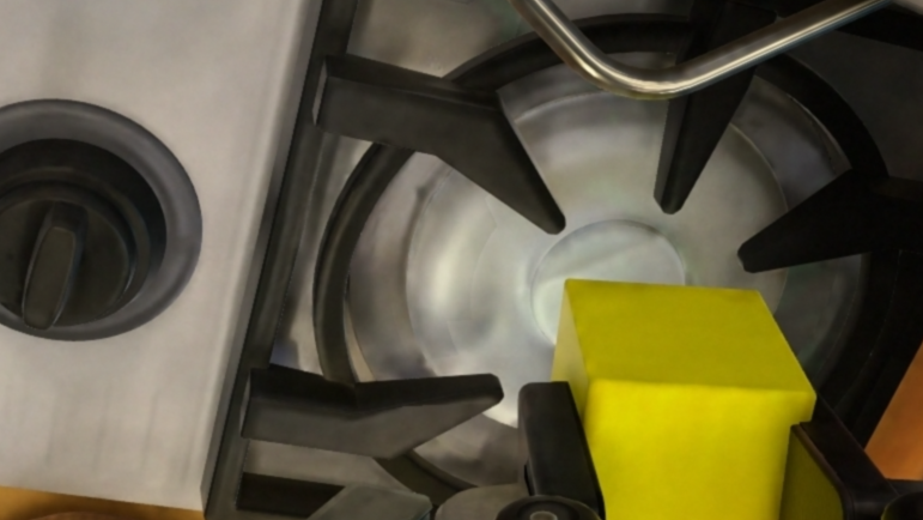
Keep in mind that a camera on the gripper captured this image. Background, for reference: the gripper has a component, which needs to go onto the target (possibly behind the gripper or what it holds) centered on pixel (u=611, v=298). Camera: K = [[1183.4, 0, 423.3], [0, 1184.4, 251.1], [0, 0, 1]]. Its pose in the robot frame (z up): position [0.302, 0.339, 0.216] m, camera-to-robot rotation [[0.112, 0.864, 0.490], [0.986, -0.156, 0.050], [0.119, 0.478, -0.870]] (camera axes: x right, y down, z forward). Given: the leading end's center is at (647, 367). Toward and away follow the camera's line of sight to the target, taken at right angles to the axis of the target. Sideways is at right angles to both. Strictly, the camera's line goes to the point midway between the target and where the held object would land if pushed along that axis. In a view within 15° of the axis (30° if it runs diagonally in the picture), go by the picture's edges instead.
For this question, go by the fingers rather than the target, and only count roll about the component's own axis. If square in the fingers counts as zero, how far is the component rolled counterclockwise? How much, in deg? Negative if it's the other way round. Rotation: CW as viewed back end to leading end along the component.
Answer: -5
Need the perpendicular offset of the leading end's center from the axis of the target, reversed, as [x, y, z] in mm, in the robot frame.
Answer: [17.5, 6.3, 0.0]
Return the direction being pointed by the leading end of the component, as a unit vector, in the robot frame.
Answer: [0.07, 0.11, -0.99]
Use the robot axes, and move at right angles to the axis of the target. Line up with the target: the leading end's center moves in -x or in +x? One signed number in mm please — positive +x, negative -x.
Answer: 17.5
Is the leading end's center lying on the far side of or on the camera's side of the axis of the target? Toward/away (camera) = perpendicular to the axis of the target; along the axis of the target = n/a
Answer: camera's side
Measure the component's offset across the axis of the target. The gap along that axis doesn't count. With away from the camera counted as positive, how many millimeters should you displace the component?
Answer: 18.6 mm
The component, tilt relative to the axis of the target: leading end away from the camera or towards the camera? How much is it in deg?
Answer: 6° away
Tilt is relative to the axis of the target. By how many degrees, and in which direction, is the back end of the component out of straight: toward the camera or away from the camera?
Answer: 6°, toward the camera
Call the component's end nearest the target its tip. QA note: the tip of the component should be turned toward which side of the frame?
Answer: Left
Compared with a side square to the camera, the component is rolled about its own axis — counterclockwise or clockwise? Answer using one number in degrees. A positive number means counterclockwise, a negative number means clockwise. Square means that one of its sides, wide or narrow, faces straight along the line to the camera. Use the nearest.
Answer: -24
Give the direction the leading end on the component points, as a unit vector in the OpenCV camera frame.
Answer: [0.00, -0.43, 0.90]
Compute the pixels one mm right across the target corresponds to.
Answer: 5.1
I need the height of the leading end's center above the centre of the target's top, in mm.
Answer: 47.4
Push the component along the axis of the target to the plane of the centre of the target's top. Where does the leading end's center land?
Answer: (575, 225)
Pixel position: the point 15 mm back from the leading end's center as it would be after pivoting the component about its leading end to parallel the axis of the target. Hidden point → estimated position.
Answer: (676, 426)
